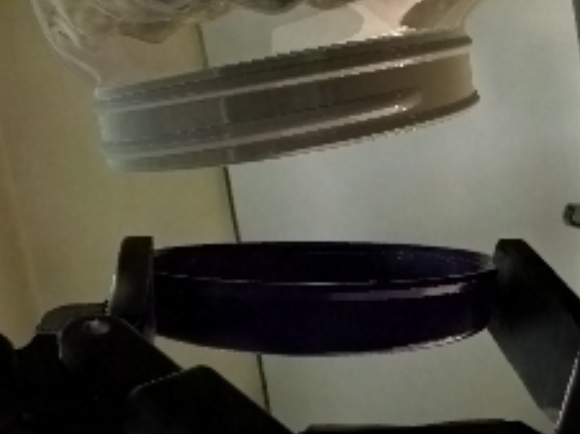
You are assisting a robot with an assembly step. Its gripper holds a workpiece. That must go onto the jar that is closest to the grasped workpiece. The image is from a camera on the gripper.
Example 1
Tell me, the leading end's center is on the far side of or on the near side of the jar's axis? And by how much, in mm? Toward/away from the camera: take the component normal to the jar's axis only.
Unclear from this view: probably between 3.0 mm to the near side and 18.0 mm to the far side. A closer look or another angle would help.

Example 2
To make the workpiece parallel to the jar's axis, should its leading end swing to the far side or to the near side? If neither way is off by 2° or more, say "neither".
Near side

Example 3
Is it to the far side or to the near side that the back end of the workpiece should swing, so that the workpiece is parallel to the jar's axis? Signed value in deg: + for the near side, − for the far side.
-10

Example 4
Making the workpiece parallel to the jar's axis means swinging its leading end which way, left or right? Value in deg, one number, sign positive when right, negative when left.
-9

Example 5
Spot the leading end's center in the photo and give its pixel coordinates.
(311, 257)

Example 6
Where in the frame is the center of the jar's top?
(290, 131)

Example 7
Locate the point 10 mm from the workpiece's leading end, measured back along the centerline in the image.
(311, 296)

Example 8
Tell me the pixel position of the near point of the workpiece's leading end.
(323, 284)

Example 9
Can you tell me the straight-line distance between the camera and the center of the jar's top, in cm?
17.5 cm

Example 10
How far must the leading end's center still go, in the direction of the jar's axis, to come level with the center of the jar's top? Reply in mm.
32.1 mm

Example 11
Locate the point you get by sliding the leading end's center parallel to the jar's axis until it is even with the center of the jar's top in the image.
(291, 129)

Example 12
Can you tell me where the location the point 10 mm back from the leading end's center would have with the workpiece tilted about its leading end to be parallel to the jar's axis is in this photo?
(317, 294)
